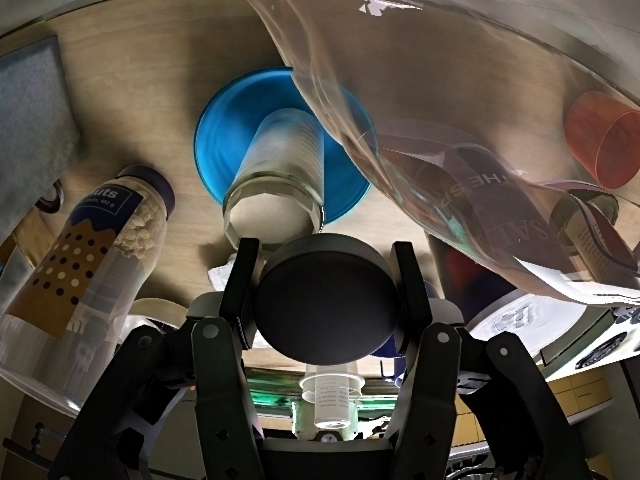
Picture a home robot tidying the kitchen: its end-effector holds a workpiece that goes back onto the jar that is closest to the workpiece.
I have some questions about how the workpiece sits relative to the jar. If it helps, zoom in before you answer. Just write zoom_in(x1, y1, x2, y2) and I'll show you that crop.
zoom_in(120, 120, 480, 480)
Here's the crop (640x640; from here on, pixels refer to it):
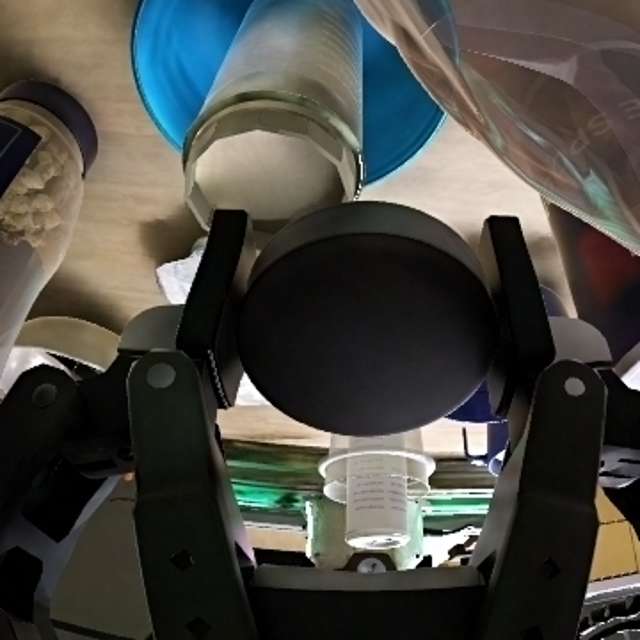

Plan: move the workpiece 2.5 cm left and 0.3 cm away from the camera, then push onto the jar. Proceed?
No. Tilt the workpiece's rear end 2 degrees right and 18 degrees away from the camera, pivoting on its leading end. Then make that move, and guide it straight on.

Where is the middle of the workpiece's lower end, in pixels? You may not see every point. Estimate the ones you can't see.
(367, 312)

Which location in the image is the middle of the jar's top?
(266, 197)

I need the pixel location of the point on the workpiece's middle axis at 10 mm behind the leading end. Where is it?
(367, 342)

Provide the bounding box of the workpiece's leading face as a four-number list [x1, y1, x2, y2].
[246, 200, 488, 399]

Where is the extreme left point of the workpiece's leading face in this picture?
(245, 297)

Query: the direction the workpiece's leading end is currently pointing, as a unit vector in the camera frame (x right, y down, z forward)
[0.01, -0.43, 0.91]

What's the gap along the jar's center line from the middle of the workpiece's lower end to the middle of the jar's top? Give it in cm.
3.6 cm

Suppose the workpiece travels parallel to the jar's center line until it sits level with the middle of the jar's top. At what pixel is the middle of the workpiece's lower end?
(366, 197)
